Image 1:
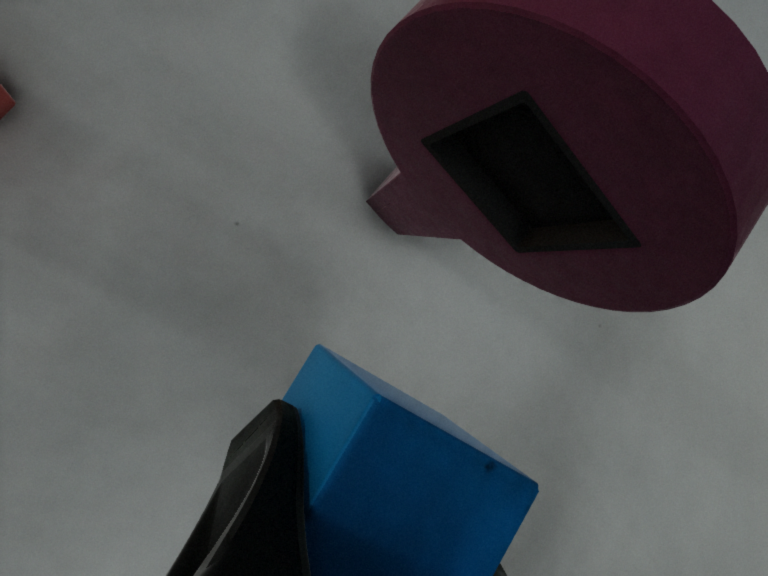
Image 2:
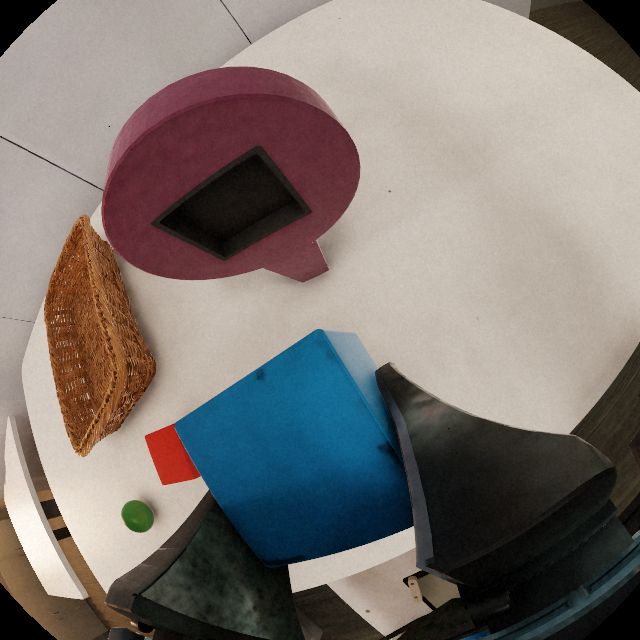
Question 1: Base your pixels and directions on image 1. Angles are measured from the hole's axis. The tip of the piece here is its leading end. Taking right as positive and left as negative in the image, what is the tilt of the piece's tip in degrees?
-6.8°
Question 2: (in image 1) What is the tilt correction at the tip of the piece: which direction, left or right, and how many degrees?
Right, 6.8°
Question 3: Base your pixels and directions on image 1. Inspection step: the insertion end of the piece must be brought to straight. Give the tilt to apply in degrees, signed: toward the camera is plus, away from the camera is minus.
-9.6°
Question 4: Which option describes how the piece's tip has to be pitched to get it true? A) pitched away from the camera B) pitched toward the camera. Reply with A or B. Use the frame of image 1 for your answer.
A
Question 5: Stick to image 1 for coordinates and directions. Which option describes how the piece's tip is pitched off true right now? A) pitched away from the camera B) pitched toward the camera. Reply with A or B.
B
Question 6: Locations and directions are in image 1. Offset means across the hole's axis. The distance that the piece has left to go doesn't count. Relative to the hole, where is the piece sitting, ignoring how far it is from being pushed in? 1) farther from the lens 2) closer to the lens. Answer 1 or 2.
2
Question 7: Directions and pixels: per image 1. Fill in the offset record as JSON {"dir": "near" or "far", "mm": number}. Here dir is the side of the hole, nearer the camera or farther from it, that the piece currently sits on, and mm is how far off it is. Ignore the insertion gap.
{"dir": "near", "mm": 15}
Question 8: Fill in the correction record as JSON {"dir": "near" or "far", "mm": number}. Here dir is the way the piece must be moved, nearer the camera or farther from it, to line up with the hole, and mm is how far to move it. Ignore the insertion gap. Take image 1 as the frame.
{"dir": "far", "mm": 15}
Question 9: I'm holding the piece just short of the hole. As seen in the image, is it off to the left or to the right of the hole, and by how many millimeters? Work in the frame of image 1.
To the right, 15 mm
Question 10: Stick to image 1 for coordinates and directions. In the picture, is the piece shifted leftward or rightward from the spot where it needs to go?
It's shifted rightward.
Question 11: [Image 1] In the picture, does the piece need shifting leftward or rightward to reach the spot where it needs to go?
It needs shifting leftward.
